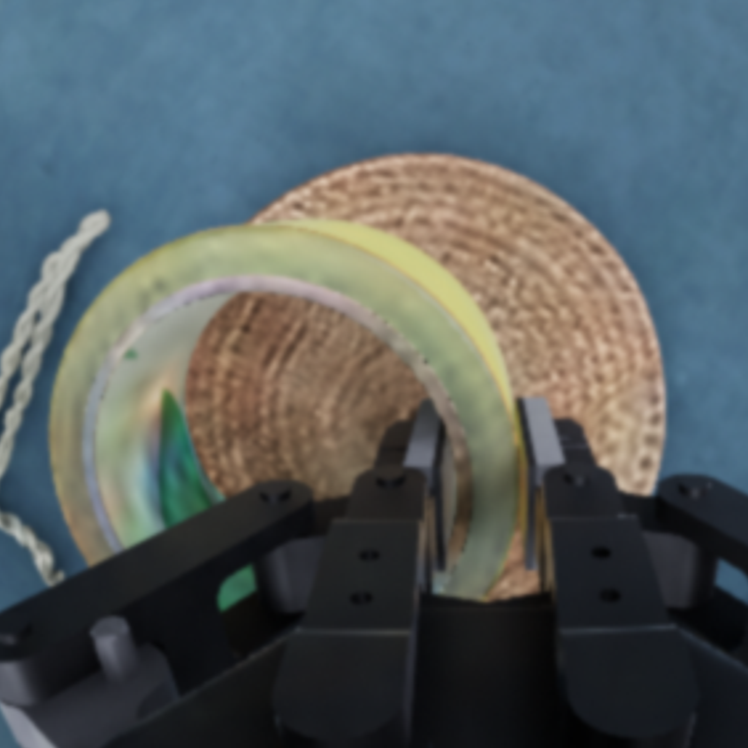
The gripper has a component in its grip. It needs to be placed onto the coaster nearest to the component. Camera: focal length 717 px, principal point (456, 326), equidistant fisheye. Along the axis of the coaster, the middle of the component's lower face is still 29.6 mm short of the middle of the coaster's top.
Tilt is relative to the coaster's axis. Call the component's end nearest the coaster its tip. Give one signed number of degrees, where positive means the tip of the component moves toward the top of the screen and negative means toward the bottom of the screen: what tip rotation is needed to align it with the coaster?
-8
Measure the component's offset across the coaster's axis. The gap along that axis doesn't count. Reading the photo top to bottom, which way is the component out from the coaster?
Toward the top
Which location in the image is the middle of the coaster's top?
(407, 413)
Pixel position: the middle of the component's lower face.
(318, 414)
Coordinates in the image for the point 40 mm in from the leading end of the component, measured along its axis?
(276, 468)
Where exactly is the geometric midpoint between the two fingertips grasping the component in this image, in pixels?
(484, 451)
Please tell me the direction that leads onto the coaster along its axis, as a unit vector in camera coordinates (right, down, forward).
[0.06, -0.02, 1.00]
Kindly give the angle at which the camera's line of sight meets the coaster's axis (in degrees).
11 degrees
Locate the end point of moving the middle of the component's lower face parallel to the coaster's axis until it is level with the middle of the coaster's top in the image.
(342, 400)
